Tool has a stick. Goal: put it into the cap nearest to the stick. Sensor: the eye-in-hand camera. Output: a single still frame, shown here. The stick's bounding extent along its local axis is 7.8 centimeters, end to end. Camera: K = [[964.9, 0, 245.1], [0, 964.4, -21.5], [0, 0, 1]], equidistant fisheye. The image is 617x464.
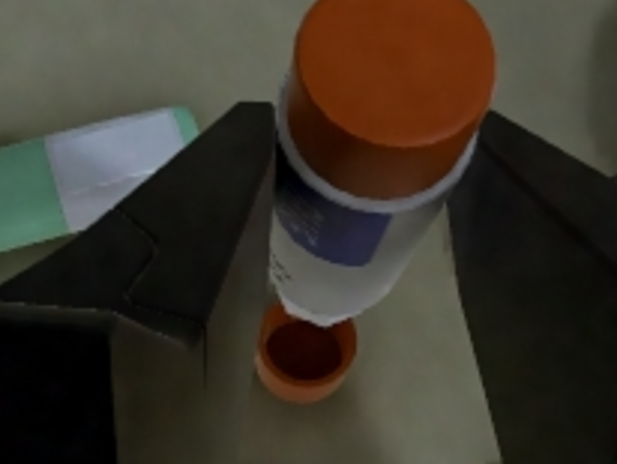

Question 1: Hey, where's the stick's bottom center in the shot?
(324, 276)
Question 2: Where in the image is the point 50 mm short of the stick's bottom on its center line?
(361, 167)
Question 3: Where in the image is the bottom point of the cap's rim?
(308, 381)
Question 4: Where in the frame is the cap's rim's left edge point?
(264, 340)
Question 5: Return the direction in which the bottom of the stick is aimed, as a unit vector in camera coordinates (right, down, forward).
[-0.01, 0.53, 0.85]
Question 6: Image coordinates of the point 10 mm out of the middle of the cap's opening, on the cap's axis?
(310, 328)
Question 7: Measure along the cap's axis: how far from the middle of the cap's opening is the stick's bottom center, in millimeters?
Unclear from nearly end-on: probably 49 to 71 mm. A side view would settle it.
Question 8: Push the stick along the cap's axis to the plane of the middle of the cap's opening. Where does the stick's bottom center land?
(301, 354)
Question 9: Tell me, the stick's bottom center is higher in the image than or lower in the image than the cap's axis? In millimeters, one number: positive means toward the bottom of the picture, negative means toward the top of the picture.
3
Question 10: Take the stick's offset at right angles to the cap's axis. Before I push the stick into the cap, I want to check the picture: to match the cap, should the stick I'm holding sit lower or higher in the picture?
higher
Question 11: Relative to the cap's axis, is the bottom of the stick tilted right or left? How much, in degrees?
0°
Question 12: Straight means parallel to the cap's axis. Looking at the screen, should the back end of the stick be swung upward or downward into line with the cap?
upward
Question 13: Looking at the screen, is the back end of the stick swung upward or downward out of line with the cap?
downward
